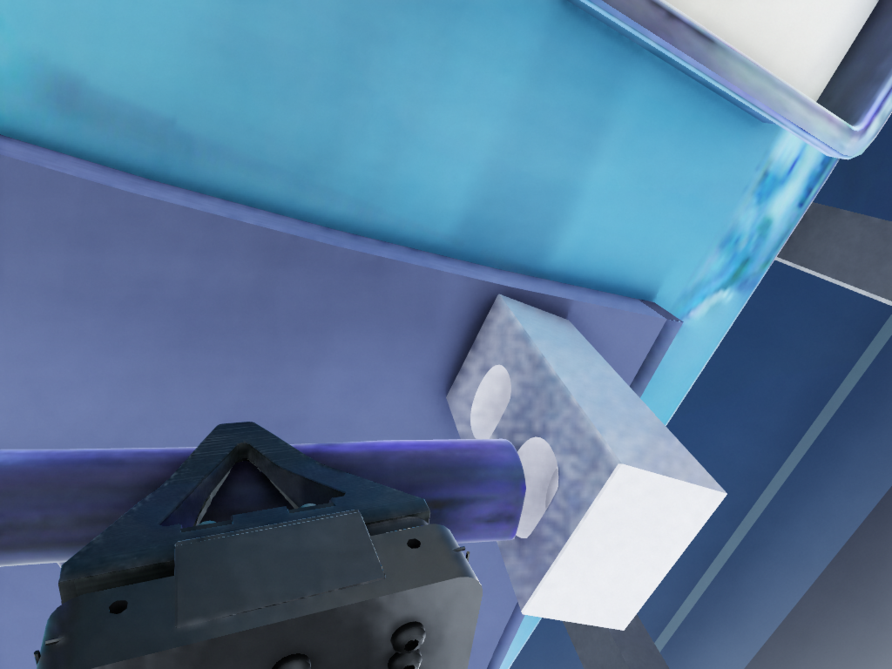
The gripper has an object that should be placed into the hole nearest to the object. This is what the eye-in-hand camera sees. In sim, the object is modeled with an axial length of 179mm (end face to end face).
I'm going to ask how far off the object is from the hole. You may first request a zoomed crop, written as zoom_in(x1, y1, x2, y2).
zoom_in(150, 119, 700, 669)
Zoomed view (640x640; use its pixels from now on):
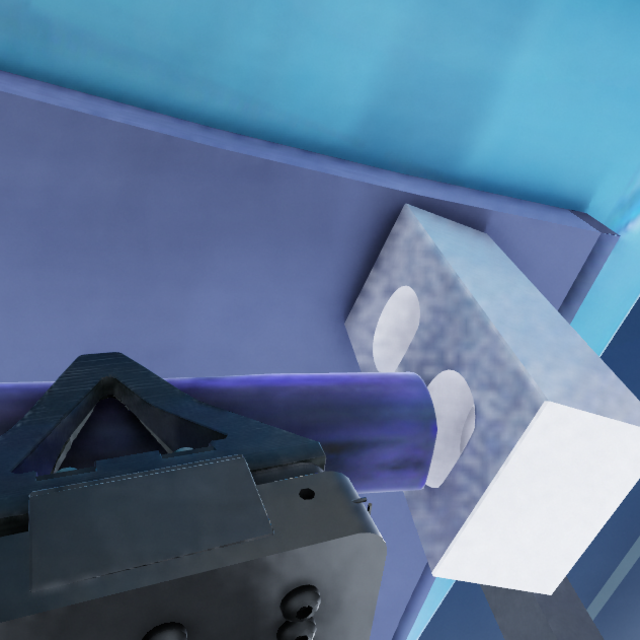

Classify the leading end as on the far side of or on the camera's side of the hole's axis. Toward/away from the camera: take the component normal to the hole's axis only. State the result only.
Far side

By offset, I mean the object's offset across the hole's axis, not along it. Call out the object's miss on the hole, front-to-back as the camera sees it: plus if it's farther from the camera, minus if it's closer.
+2.1 mm

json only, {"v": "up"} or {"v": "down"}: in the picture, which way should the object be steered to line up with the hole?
{"v": "up"}

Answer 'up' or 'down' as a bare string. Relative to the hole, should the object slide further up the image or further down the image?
up

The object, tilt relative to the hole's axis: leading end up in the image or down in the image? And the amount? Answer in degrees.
15 deg up

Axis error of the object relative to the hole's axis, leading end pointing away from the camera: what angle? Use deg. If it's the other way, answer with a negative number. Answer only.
-9
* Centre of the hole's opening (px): (440, 427)
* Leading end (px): (418, 429)
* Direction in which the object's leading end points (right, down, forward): [0.97, 0.03, 0.24]
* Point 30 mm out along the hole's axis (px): (352, 404)
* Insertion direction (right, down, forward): [0.89, 0.30, 0.34]
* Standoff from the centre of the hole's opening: 6.2 mm
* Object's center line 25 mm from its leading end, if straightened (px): (343, 411)
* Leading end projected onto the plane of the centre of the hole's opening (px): (435, 433)
